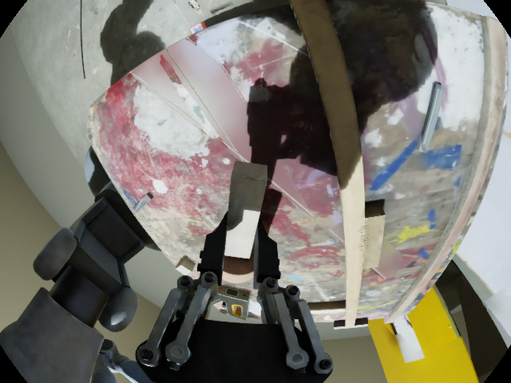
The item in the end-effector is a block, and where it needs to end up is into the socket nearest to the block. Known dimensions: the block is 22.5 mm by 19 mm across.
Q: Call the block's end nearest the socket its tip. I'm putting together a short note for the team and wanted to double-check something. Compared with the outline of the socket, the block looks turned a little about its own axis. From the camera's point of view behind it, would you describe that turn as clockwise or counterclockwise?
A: Counterclockwise
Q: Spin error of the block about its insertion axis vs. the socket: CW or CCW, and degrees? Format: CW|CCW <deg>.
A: CCW 9
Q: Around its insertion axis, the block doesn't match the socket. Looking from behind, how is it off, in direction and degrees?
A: Counter-clockwise by 9°
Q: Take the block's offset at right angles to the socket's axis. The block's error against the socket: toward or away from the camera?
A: Toward
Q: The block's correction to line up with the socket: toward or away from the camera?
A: Away
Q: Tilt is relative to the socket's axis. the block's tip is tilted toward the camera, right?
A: yes
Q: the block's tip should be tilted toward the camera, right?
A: no
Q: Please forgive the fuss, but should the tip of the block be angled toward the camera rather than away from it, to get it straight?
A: No
